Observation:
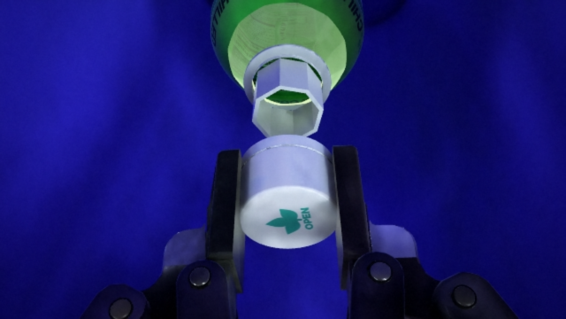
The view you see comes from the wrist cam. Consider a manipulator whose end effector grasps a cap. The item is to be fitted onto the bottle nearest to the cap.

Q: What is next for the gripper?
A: Tilt the cap's tail end 5° towards the camera, pivoting on its leading end. Move the cap 4.4 mm towards the camera. Then push it straight on.
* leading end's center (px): (287, 167)
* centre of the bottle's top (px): (287, 115)
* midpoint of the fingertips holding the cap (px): (287, 166)
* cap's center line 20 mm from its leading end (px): (289, 219)
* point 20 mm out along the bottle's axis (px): (287, 154)
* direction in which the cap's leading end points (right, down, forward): [-0.02, -0.73, 0.69]
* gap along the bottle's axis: 21.2 mm
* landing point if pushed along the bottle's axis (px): (287, 125)
